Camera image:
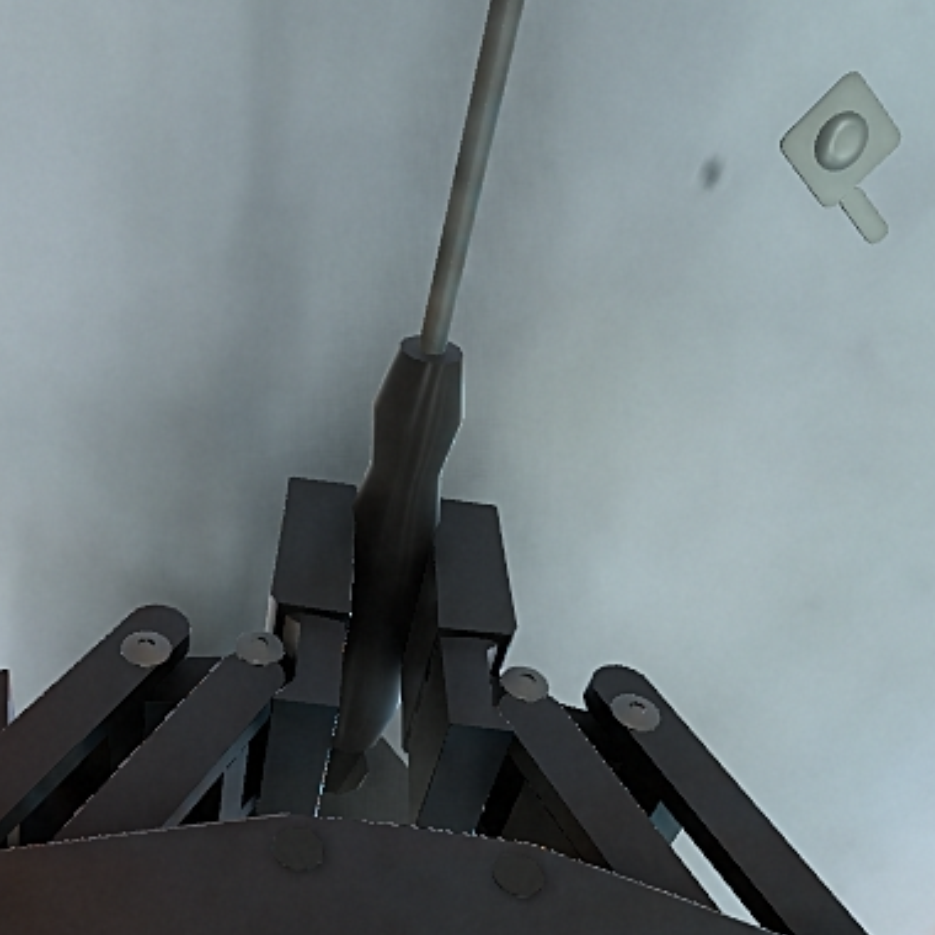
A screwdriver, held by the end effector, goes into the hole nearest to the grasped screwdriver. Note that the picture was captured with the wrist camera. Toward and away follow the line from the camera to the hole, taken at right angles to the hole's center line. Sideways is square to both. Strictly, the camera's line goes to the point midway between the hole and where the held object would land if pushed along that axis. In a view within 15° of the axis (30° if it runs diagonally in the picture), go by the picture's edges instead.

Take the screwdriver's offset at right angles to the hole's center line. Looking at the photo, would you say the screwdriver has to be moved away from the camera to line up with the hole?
No
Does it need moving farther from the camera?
No.
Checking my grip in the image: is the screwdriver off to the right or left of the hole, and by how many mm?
Right, 1.7 mm
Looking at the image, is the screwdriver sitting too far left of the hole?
No
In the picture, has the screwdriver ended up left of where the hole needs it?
No
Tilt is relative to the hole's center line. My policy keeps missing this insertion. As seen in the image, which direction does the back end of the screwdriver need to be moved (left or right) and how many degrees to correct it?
Right, 14.1 degrees
